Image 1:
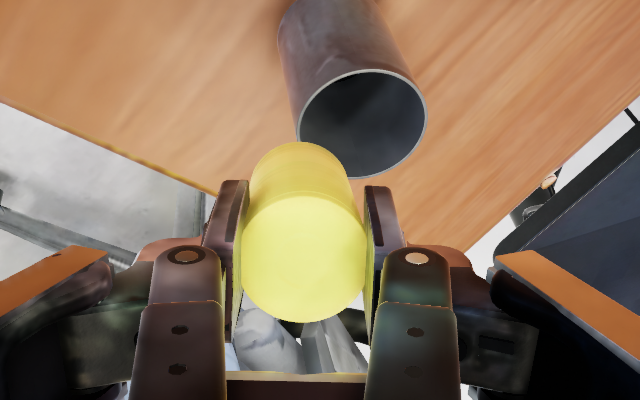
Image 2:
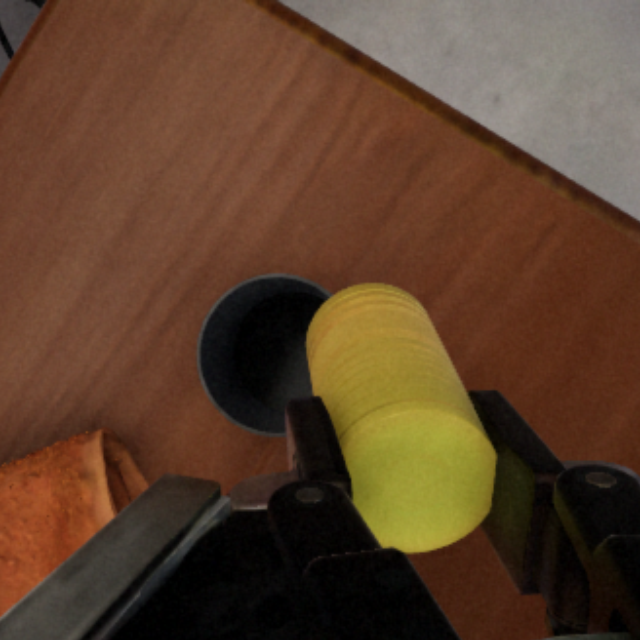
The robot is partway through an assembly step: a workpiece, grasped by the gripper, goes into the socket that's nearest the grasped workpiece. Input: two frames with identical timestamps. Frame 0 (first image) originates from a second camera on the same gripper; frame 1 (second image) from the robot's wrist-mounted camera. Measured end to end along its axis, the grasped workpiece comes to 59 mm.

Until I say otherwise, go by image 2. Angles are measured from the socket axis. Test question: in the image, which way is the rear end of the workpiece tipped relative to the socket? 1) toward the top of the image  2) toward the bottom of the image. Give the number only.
2
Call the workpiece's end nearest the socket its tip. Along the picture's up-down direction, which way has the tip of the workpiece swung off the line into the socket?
Upward
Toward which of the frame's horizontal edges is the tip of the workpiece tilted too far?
Toward the top edge
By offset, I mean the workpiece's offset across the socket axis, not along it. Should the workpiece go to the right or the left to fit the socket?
It should go to the left.
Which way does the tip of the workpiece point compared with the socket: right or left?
Left
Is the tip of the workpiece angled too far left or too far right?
Too far left
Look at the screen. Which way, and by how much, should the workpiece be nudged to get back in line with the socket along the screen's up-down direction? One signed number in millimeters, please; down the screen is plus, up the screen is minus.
+4 mm
